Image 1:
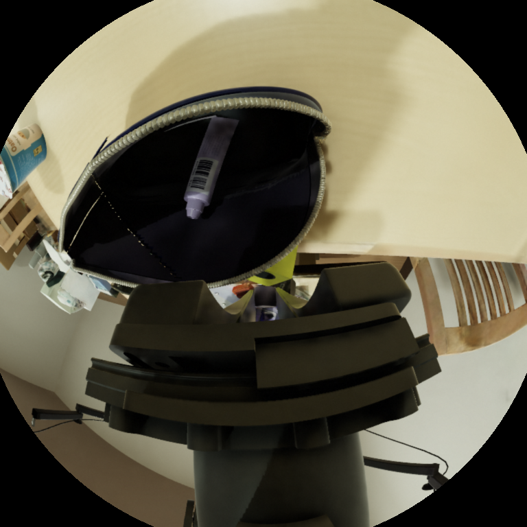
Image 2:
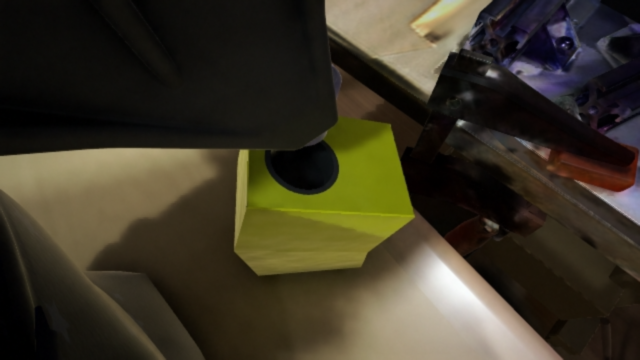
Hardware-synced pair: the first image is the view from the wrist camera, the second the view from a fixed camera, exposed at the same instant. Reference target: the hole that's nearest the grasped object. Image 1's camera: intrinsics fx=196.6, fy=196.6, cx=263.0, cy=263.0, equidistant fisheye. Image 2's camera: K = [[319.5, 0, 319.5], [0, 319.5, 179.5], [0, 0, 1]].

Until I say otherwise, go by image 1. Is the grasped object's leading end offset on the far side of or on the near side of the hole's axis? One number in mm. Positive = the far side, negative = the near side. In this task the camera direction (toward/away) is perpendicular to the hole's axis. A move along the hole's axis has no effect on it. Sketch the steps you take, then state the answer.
Image 1: leading end at [265, 288], hole at [262, 274]
Image 2: leading end at [292, 122], hole at [303, 160]
Let g be the gap along the axis, d the offset away from image 1's camera, and s the offset to the right in image 1
s ≈ 4.8 mm
In image 1 it looks 10.0 mm out along the axis: 0.96 g + 0.28 d = 10.0
In image 2 it looks -6.5 mm across the axis (right is positive): 0.72 d - 0.7 s = -6.5
Solving: g = 11.7 mm, d = -4.4 mm
Answer: -4.4
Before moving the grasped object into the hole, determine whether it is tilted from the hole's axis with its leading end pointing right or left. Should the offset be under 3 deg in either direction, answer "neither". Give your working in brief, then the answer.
Leading end at [265, 288]
10 mm back along its center line: [265, 300]
If it were straight, that would be at [262, 300]
The difference has a component of 2.6 px right
At about 1.27 px/mm, that's 2.6 / 1.27 = 2.0 mm
Its tail end leans asin(2.0 / 10) = 12° that way, so its leading end points left
Answer: Left
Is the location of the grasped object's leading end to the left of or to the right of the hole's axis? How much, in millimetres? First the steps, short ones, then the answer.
Leading end at [265, 288], hole at [262, 274]
Gap along the axis ≈ 11.7 mm
Pushed straight in, it lands at [268, 274]
Its miss has a component of 5.8 px right
Scale that way ≈ 1.21 px/mm
Offset = 5.8 / 1.21 = 4.8 mm
Answer: Right, 4.8 mm
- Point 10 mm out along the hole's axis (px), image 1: [260, 286]
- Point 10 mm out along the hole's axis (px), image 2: [313, 139]
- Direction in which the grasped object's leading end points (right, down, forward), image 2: [-0.22, 0.67, 0.71]
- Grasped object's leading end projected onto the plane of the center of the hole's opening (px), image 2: [282, 149]
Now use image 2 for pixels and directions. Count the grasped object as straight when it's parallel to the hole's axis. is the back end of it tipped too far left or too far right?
left
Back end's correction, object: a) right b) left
a
